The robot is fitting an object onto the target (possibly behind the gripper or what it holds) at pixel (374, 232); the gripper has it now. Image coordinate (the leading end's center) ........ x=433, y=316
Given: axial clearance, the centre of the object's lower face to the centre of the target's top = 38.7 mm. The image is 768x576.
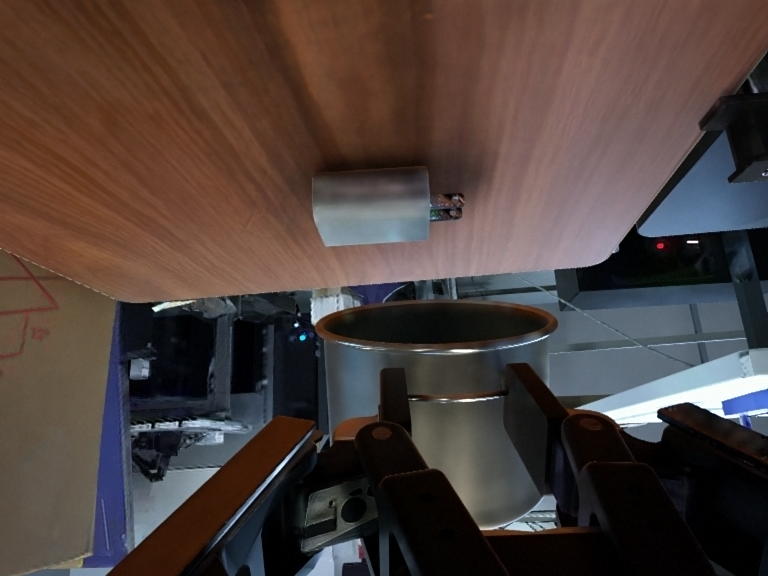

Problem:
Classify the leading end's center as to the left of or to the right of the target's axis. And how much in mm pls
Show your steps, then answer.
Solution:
Leading end at x=433, y=316, target at x=374, y=232
Gap along the axis ≈ 38.7 mm
Pushed straight on, it lands at x=427, y=228
Its miss has a component of 53.2 px to the right
Scale that way ≈ 2.33 px/mm
Offset = 53.2 / 2.33 = 22.8 mm
=> right, 22.8 mm
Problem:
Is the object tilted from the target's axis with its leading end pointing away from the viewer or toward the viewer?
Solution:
toward
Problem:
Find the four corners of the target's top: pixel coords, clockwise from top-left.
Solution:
x=312, y=222, x=430, y=214, x=428, y=242, x=324, y=248
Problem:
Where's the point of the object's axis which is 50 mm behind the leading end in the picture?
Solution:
x=436, y=434
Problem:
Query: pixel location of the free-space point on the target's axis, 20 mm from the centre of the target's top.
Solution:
x=376, y=276
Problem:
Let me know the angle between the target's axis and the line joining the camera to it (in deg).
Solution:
67°
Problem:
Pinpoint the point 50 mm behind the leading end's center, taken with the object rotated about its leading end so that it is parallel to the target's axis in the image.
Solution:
x=442, y=444
